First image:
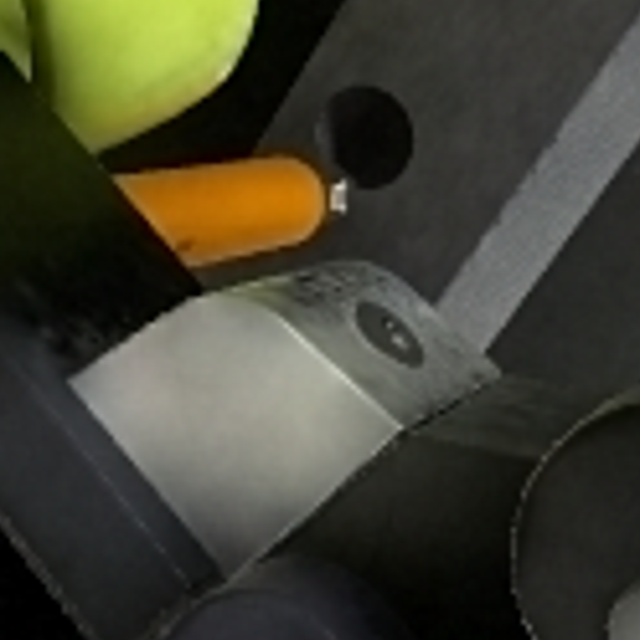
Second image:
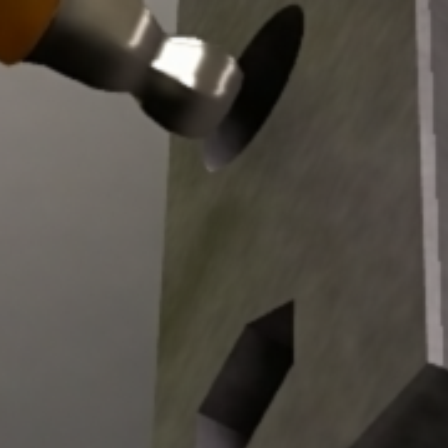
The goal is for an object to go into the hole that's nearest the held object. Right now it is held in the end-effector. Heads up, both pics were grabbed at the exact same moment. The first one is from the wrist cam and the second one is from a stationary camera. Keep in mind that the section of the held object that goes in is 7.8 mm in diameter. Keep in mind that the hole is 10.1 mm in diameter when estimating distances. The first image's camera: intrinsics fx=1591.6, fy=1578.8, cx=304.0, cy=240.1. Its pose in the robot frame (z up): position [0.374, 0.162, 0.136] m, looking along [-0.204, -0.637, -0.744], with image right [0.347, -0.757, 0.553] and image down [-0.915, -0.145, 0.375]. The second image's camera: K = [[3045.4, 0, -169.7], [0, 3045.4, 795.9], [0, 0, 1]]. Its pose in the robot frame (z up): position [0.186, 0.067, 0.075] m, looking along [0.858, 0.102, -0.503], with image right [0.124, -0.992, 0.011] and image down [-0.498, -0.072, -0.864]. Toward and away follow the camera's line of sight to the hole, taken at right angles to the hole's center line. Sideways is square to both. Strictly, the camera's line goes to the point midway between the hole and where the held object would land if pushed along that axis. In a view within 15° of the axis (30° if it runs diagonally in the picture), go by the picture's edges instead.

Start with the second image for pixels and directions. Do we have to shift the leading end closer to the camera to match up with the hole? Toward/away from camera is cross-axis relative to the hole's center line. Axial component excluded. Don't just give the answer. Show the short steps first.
The second image: leading end at (224, 106), hole at (252, 87)
The first image: leading end at (335, 190), hole at (364, 137)
Let g be the gap along the axis, d the offset away from the second image's camera, and s the offset downward in the second image
s ≈ 1.6 mm
In the second image it looks 0.8 mm out along the axis: 0.95 g + 0.3 d = 0.8
In the first image it looks 3.9 mm across the axis (down is positive): -0.92 d - 0.4 s = 3.9
Solving: g = 2.4 mm, d = -4.9 mm
Final answer: no
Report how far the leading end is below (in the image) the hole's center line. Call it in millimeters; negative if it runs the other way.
1.6
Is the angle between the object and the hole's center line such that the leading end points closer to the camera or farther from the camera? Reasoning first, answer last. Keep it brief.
Leading end at (224, 106)
10 mm back along its center line: (65, 15)
If it were straight, that would be at (66, 20)
The difference has a component of 4.3 px farther from the camera
At about 4.56 px/mm, that's 4.3 / 4.56 = 0.9 mm
Its back end leans asin(0.9 / 10) = 5° that way, so its leading end points closer to the camera
Final answer: closer
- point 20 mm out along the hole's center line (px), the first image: (263, 170)
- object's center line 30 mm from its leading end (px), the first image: (176, 220)
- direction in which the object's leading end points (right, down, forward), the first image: [0.43, -0.11, 0.90]
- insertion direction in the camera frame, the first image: [0.45, -0.19, 0.87]
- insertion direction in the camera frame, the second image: [0.88, 0.39, 0.28]
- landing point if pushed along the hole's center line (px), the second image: (262, 127)
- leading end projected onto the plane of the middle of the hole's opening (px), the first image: (346, 186)
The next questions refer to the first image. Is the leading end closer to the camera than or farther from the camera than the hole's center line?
farther
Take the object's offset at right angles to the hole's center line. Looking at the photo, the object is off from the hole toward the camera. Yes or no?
No
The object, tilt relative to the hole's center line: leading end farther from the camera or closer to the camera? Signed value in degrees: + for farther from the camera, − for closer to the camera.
3
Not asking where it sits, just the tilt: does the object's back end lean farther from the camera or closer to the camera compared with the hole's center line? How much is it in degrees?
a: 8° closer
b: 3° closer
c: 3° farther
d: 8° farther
b
